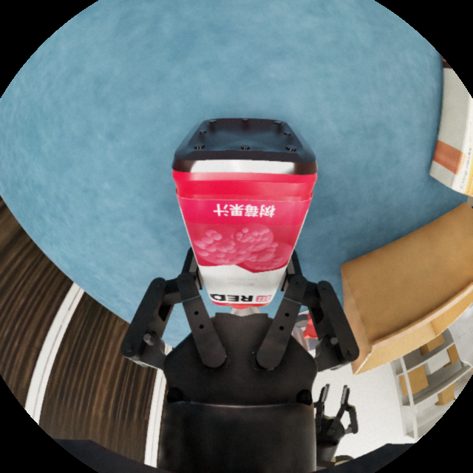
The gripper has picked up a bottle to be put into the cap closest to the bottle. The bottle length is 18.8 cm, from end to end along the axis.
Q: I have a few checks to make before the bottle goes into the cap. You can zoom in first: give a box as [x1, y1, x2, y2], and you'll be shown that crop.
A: [150, 200, 300, 350]
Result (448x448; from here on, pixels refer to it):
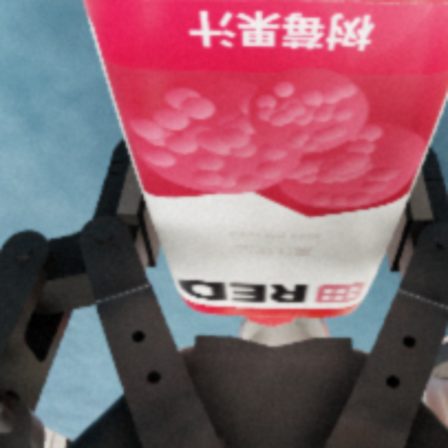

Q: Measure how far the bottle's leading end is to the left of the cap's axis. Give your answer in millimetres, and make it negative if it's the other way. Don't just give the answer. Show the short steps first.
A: Leading end at [271, 287], cap at [284, 336]
Gap along the axis ≈ 20.0 mm
Pushed straight in, it lands at [270, 312]
Its miss has a component of 14.8 px to the left
Scale that way ≈ 2.35 px/mm
Offset = 14.8 / 2.35 = 6.3 mm
So: 6.3

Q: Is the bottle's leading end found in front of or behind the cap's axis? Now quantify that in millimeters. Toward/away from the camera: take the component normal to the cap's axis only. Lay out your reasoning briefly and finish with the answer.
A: Leading end at [271, 287], cap at [284, 336]
Gap along the axis ≈ 20.0 mm
Pushed straight in, it lands at [270, 312]
Its miss has a component of 23.9 px away from the viewer
Scale that way ≈ 2.01 px/mm
Offset = 23.9 / 2.01 = 11.9 mm
So: Behind, 11.9 mm

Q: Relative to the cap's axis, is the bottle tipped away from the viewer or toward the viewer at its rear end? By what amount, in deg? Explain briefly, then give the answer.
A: Leading end at [271, 287]
50 mm back along its center line: [273, 232]
If it were straight, that would be at [273, 208]
The difference has a component of 22.1 px toward the viewer
At about 2.32 px/mm, that's 22.1 / 2.32 = 9.5 mm
Its rear end leans asin(9.5 / 50) = 11° that way, so its leading end points away from the viewer
So: Toward, 11°
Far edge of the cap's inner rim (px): [285, 301]
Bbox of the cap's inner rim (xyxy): [242, 302, 325, 373]
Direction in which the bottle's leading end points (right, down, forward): [0.01, 0.64, 0.77]
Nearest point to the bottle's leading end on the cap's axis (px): [285, 313]
